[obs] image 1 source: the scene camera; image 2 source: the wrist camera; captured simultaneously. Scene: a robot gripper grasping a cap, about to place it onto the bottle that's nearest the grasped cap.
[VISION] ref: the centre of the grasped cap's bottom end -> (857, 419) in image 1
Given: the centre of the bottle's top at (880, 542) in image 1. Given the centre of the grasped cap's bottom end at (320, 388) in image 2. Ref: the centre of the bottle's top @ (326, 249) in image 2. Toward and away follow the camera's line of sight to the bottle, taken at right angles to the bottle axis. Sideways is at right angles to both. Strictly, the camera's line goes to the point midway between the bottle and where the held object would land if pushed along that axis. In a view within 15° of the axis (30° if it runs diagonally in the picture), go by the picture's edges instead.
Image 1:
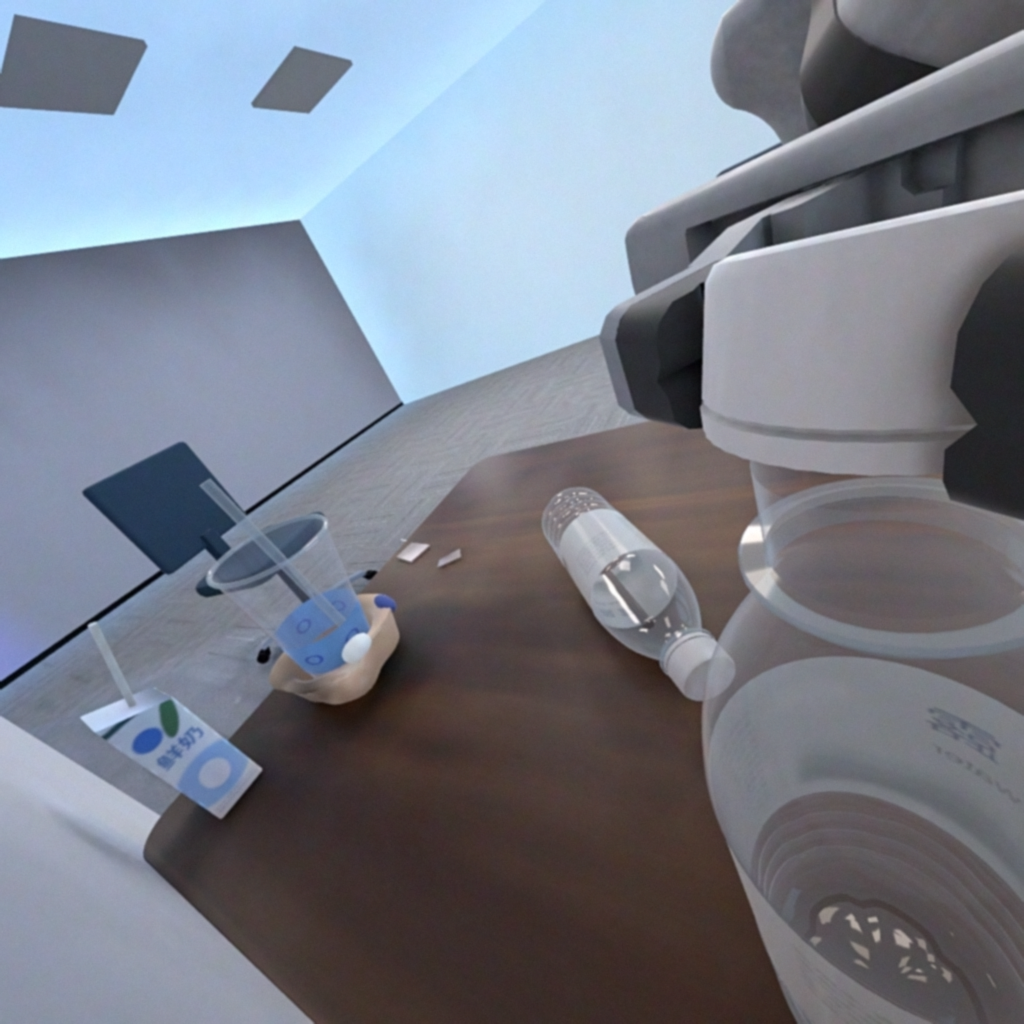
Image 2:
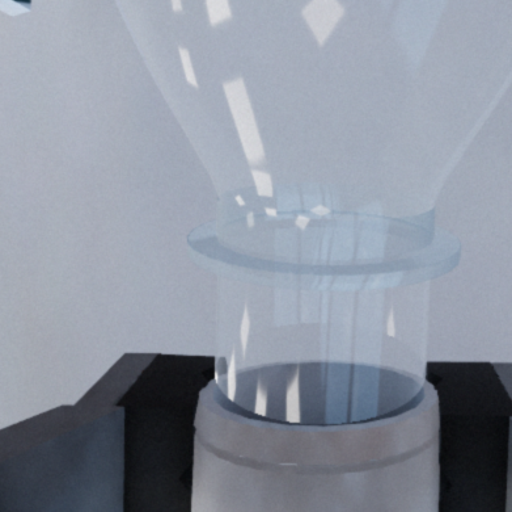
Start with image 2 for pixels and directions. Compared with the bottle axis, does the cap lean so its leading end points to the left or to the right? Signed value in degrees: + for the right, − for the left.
0

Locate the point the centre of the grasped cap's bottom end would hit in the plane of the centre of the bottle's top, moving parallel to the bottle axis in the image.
(325, 244)

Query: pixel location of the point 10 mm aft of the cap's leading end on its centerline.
(317, 471)

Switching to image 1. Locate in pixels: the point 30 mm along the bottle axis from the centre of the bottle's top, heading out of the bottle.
(877, 307)

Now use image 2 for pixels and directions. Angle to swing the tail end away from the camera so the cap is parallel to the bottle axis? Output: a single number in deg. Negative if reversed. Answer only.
13

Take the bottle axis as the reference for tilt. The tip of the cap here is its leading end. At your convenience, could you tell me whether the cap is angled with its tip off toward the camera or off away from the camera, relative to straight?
Away

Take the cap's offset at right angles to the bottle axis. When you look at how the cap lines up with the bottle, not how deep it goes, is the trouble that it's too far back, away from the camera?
Yes

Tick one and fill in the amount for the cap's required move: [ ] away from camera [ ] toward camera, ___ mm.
Toward camera, 2.7 mm

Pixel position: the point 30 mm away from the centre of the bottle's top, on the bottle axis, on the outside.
(317, 482)

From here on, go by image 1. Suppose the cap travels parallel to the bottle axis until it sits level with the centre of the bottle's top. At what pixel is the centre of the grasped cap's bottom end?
(862, 551)

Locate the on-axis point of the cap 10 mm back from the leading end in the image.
(873, 321)

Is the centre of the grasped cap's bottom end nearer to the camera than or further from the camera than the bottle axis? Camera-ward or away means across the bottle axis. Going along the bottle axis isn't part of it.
nearer

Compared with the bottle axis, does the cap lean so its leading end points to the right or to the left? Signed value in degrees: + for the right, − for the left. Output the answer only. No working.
-8
